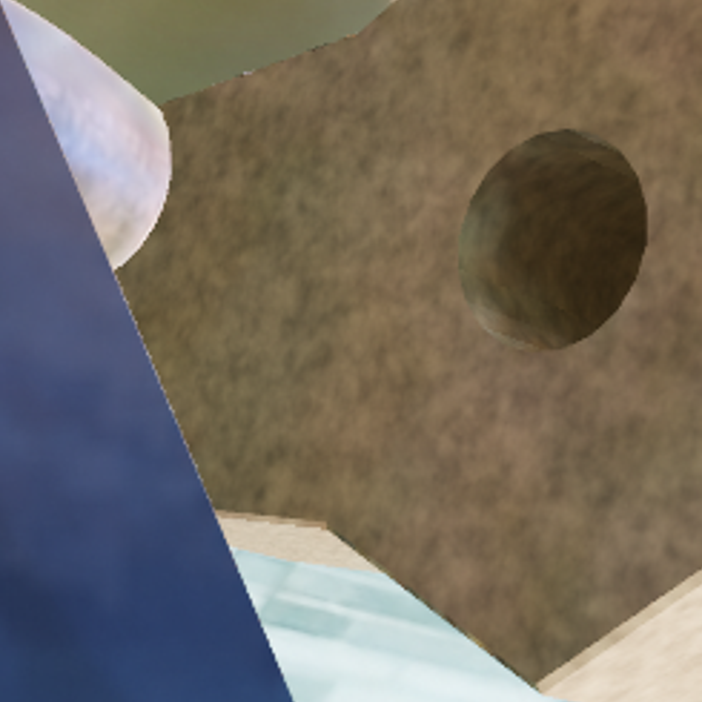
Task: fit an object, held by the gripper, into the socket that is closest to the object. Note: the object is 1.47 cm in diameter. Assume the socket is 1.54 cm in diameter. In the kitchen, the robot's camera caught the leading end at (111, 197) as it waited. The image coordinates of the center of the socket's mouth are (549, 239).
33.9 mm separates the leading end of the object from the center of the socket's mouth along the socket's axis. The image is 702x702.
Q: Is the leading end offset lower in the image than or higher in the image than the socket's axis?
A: lower

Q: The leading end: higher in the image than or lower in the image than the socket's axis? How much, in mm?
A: lower, 7.8 mm

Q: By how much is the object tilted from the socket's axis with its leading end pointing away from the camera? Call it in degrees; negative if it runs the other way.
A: -5

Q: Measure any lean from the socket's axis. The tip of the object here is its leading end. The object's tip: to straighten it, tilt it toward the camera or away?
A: Away, by 5°.

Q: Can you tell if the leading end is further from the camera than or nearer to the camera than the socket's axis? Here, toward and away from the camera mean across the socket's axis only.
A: further

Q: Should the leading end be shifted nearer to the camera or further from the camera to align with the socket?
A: nearer

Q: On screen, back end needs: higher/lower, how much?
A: Lower, 5°
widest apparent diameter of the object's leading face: 208 px
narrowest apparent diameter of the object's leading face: 122 px
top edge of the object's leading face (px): (157, 103)
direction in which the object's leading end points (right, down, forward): [0.70, 0.43, 0.57]
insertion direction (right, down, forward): [0.69, 0.33, 0.65]
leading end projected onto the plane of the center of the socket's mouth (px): (457, 325)
